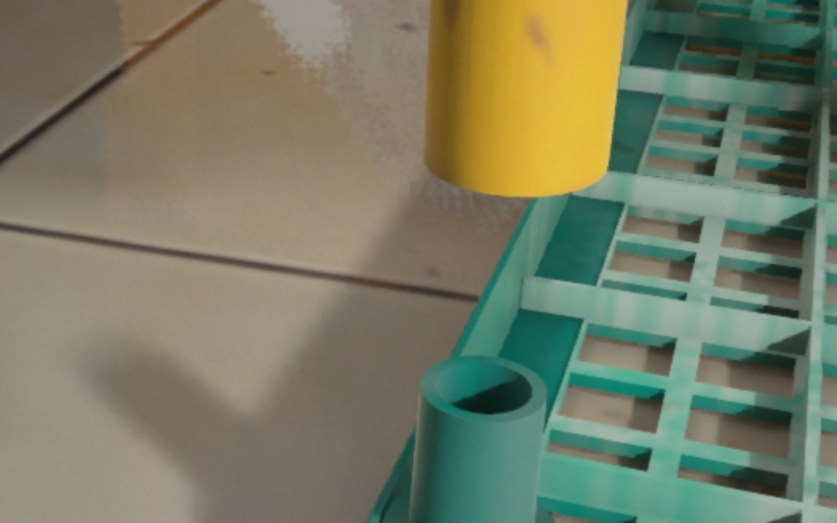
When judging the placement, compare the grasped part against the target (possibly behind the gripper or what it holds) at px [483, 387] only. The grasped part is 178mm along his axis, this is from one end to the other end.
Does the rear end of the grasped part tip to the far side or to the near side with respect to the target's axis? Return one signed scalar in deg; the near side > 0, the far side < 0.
1

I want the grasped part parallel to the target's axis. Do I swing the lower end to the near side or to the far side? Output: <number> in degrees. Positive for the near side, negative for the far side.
1

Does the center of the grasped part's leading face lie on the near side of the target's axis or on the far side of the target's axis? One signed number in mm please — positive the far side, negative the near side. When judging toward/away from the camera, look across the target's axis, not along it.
-7

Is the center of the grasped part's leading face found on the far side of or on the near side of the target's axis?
near side
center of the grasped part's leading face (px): (514, 158)
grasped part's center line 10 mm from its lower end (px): (521, 67)
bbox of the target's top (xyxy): [420, 355, 547, 422]
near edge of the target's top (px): (480, 422)
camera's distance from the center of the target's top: 16.7 cm
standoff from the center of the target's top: 33 mm
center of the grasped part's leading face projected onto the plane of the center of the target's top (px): (489, 419)
